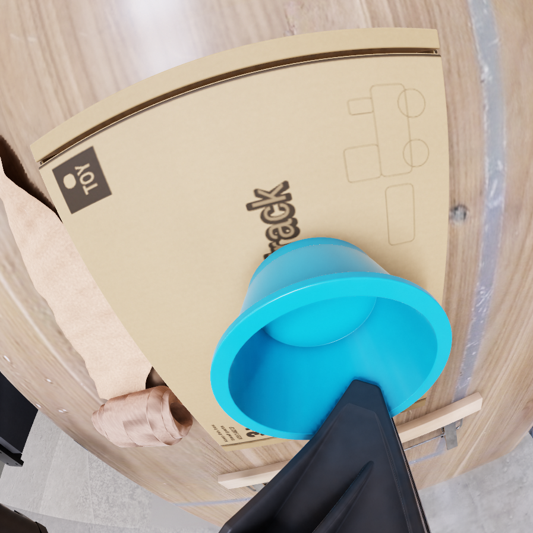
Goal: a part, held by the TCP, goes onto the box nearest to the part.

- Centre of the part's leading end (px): (315, 298)
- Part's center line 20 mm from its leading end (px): (324, 332)
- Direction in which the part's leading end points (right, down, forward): [-0.14, -0.62, 0.78]
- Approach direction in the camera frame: [-0.14, -0.60, 0.79]
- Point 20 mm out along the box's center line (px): (295, 356)
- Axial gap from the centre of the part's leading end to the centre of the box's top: 1.3 mm
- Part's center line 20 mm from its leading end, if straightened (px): (324, 331)
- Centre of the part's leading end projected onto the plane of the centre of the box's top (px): (314, 296)
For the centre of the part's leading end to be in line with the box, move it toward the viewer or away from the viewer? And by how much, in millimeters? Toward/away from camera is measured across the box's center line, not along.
10.6 mm away
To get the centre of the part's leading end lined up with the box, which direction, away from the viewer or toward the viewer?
Away
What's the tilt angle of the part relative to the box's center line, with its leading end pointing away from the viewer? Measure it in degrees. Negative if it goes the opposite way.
-1.0
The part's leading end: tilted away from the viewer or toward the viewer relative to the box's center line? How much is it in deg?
1.0° toward
